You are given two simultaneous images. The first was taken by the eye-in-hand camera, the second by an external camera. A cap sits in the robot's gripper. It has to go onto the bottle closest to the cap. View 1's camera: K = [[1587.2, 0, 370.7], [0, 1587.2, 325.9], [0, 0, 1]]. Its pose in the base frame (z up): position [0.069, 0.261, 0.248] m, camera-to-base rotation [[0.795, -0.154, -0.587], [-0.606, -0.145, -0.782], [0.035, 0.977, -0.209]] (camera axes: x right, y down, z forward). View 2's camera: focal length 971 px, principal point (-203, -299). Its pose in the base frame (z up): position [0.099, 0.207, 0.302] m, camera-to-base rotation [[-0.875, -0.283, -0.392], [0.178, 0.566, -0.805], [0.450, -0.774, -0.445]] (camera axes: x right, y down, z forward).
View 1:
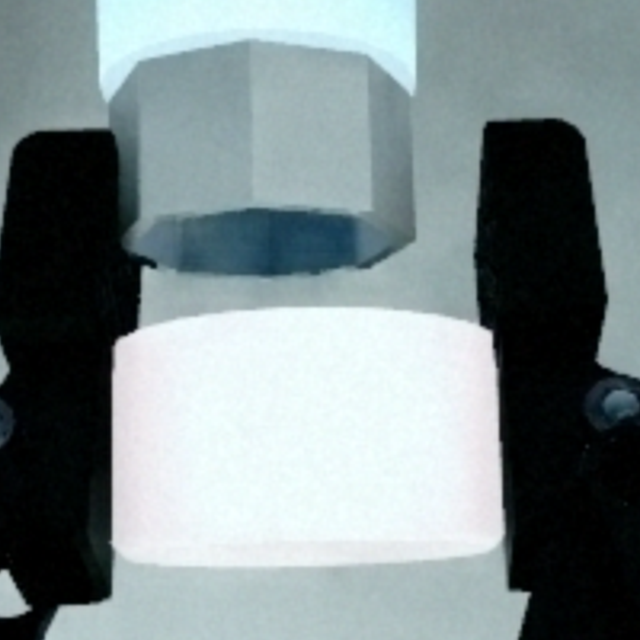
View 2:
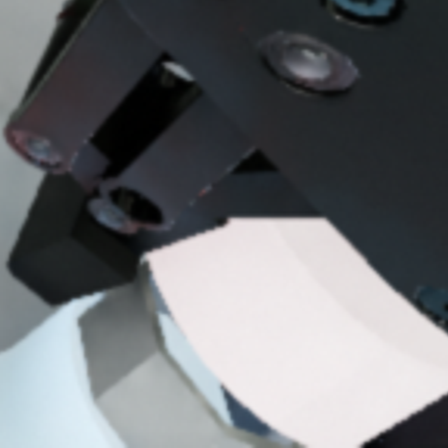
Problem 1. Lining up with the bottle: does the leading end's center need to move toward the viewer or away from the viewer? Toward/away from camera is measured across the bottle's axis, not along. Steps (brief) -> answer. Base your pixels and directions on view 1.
View 1: leading end at (305, 349), bottle at (263, 245)
View 2: leading end at (254, 294), bottle at (228, 339)
Let g be the gap along the axis, d the offset away from view 1's camera, and s the offset to the right in view 1
s ≈ 3.2 mm
In view 1 it looks 8.3 mm out along the axis: 0.97 g + 0.26 d = 8.3
In view 2 it looks -1.8 mm across the axis (down is positive): -0.5 d - 0.87 s = -1.8
Solving: g = 9.1 mm, d = -2.0 mm
Answer: away
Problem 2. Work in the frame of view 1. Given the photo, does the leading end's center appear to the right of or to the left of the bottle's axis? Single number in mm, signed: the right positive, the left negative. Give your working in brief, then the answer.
Leading end at (305, 349), bottle at (263, 245)
Gap along the axis ≈ 9.1 mm
Pushed straight on, it lands at (302, 237)
Its miss has a component of 39.7 px to the right
Scale that way ≈ 12.47 px/mm
Offset = 39.7 / 12.47 = 3.2 mm
Answer: +3.2
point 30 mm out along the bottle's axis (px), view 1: (271, 622)
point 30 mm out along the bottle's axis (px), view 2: (413, 201)
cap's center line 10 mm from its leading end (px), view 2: (315, 248)
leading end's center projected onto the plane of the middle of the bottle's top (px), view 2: (203, 333)
